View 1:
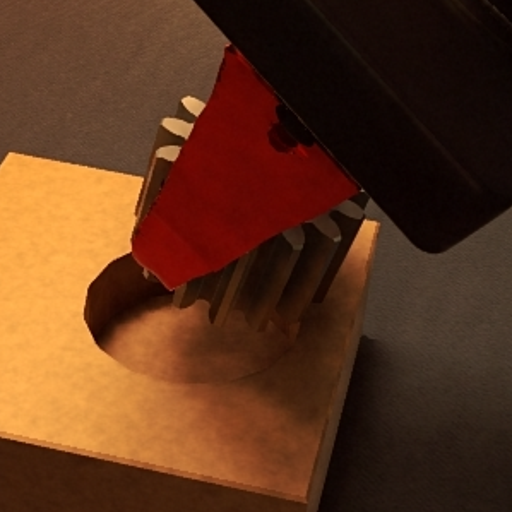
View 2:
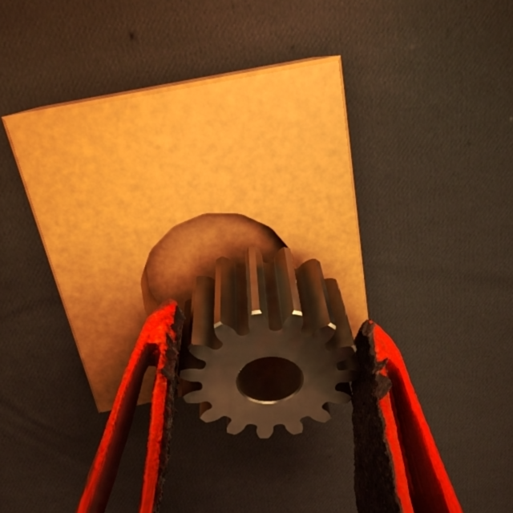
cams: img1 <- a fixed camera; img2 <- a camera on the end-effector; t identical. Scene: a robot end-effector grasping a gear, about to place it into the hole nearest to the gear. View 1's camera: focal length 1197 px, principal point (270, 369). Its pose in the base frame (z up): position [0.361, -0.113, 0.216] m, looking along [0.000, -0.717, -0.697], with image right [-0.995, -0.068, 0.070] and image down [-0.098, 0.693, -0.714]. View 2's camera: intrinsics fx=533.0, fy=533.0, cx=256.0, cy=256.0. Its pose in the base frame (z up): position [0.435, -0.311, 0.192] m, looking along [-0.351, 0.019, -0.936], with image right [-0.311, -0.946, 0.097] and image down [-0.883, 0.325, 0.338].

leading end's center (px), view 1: (232, 250)
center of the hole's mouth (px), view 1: (193, 307)
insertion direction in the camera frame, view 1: [-0.07, 0.71, 0.70]
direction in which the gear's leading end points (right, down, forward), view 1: [-0.28, 0.58, 0.76]
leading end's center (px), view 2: (263, 310)
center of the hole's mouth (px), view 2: (221, 288)
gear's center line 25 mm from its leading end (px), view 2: (269, 380)
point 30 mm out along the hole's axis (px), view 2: (225, 340)
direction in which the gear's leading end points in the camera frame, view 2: [-0.04, -0.56, 0.82]
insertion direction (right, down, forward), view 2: [-0.10, -0.34, 0.94]
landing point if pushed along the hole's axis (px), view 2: (260, 298)
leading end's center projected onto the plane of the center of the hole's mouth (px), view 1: (230, 280)
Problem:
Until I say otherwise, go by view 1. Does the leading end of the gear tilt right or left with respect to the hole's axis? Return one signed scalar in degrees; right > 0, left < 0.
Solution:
-12
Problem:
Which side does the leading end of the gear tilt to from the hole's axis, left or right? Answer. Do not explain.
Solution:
left
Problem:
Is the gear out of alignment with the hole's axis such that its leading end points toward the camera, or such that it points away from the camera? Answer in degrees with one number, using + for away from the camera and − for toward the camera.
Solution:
8
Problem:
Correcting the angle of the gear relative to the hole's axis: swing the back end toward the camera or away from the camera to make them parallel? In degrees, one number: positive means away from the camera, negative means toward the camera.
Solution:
8
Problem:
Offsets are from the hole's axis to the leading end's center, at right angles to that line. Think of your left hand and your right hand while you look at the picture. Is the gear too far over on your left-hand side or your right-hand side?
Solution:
It's too far over on the right-hand side.
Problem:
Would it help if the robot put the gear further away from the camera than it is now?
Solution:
No
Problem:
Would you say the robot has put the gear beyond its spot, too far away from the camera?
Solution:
Yes
